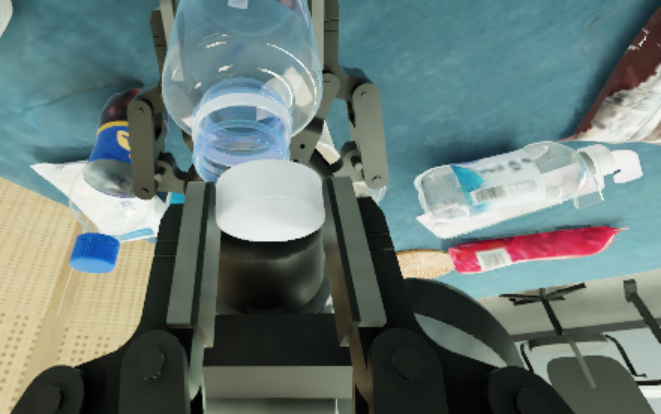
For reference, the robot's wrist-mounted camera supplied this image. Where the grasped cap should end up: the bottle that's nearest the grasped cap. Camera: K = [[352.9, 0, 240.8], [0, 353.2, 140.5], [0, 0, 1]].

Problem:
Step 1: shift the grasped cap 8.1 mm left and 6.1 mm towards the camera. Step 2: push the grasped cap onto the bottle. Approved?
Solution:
Not yet. Tilt the grasped cap's tail end 5 deg towards the camera, pivoting on its leading end. Then make that move, and slide it straight on.

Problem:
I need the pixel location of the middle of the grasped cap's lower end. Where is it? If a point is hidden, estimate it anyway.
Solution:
(268, 186)

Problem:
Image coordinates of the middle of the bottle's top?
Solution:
(241, 167)

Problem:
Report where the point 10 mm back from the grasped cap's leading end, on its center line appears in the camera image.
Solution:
(269, 217)

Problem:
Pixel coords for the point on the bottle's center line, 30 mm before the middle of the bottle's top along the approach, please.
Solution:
(239, 269)

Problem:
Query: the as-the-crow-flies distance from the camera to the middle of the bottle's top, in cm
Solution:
10.5 cm

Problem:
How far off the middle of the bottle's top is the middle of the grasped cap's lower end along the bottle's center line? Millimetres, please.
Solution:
2.8 mm

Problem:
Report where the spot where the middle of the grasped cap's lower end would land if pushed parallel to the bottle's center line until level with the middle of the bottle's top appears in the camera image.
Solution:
(268, 178)

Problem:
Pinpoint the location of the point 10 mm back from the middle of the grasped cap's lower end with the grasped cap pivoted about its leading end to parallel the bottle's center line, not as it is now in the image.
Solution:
(269, 216)

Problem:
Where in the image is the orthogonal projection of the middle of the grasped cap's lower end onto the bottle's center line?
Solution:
(241, 175)
